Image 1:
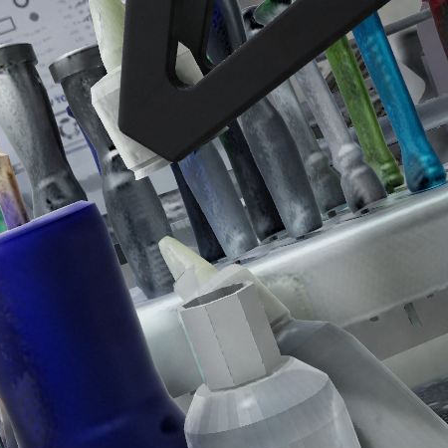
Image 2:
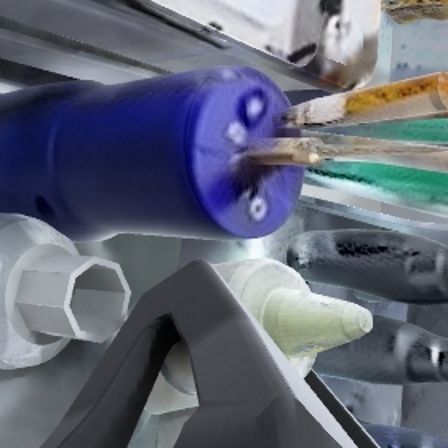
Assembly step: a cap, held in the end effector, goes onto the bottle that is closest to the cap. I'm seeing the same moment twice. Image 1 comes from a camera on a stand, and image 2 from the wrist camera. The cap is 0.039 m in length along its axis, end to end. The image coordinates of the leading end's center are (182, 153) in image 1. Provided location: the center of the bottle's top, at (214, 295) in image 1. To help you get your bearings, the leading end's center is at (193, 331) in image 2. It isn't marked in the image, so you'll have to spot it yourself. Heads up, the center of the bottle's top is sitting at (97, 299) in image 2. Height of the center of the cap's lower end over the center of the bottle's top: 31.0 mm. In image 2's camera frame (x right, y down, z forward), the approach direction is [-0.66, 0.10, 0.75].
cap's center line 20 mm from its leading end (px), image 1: (136, 70)
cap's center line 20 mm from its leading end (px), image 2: (273, 323)
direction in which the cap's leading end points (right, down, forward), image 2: [-0.64, 0.25, 0.72]
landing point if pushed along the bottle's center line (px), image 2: (91, 318)
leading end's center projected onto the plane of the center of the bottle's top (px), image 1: (232, 288)
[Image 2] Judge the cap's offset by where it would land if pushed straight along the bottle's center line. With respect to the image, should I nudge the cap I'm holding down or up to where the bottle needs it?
up
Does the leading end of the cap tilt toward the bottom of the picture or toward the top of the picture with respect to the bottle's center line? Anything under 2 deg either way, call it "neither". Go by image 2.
down
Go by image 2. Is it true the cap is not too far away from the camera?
Yes
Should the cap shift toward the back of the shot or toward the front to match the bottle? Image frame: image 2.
Toward the back
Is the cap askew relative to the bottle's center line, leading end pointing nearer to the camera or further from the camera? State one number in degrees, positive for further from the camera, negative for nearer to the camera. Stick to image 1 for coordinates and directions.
+3.9
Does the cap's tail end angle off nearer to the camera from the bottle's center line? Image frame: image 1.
yes
